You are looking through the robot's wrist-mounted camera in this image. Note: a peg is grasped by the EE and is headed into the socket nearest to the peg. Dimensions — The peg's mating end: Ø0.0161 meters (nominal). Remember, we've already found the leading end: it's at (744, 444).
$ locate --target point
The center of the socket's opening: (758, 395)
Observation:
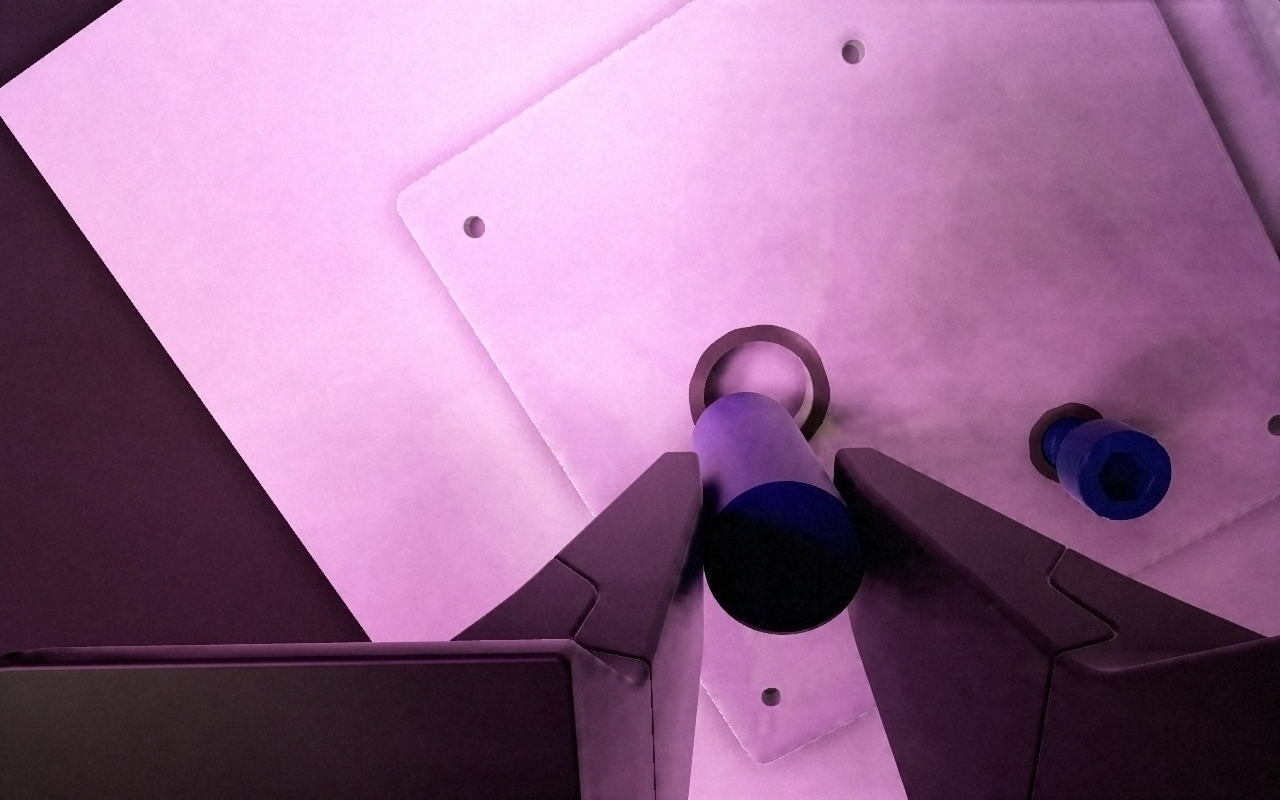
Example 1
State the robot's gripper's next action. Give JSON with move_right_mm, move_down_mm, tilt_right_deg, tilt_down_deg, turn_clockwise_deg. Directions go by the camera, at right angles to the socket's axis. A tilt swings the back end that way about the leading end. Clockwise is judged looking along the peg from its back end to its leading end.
{"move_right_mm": 2.6, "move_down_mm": -6.0, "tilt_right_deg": 0, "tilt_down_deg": 1, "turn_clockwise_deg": 0}
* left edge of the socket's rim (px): (703, 395)
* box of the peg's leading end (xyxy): [691, 391, 798, 495]
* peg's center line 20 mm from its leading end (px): (757, 480)
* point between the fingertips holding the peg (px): (753, 493)
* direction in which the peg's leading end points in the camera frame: [0.02, -0.19, 0.98]
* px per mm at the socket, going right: 6.4
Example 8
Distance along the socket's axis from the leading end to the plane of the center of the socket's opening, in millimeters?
Can't tell exactly when looking along the axis: roughly 5 to 21 mm. A look from the side would settle it.
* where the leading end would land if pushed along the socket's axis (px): (741, 432)
